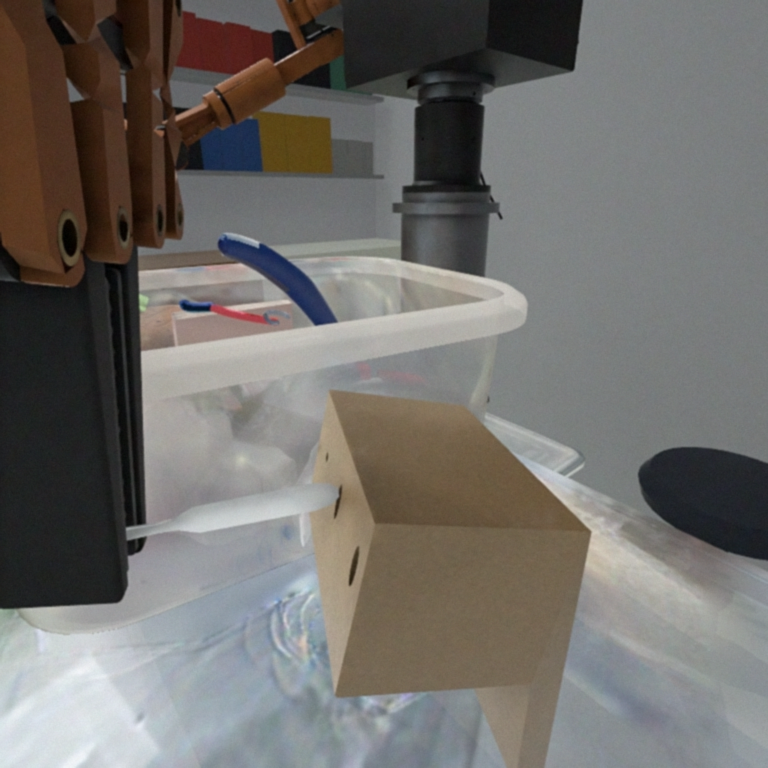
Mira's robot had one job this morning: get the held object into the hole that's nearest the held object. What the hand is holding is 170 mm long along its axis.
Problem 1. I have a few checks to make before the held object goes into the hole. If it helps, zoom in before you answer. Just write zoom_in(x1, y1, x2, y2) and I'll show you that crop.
zoom_in(190, 410, 370, 590)
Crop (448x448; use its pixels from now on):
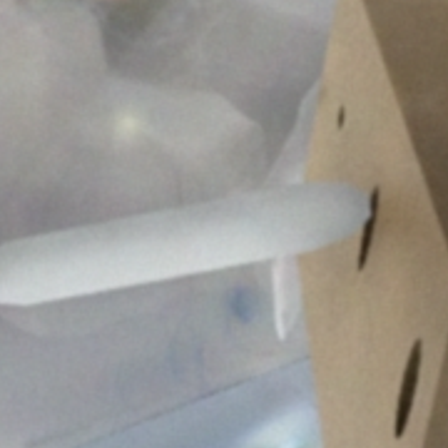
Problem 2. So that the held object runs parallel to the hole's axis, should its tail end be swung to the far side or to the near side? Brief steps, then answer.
If it were straight, the held object would be seen about 78° from end-on
It's seen about 89° from end-on
Its tail end leans 89 - 78 = 11° to the far side, so its leading end points to the near side
Answer: near side
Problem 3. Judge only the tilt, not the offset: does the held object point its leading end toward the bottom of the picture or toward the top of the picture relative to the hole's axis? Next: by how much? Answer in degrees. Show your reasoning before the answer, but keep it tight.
Leading end at (369, 204)
20 mm back along its center line: (144, 248)
If it were straight, that would be at (141, 191)
The difference has a component of 57.7 px toward the bottom of the picture
At about 11.93 px/mm, that's 57.7 / 11.93 = 4.8 mm
Its tail end leans asin(4.8 / 20) = 14° that way, so its leading end points toward the top of the picture
Answer: up, 14 deg
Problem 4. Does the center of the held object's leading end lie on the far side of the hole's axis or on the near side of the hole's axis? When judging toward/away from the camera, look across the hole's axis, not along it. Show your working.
Leading end at (369, 204), hole at (368, 228)
Gap along the axis ≈ 0.5 mm
Pushed straight in, it lands at (374, 204)
Its miss has a component of 4.6 px to the near side
Scale that way ≈ 2.35 px/mm
Offset = 4.6 / 2.35 = 2.0 mm
Answer: near side
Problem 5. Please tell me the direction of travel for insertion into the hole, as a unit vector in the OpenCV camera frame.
[0.95, 0.12, 0.28]
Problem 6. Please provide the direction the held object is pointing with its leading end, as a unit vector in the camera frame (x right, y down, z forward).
[0.98, -0.16, 0.15]
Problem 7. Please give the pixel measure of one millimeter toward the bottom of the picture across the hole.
11.3
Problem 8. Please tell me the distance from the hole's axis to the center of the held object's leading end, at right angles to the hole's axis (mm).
2.9 mm
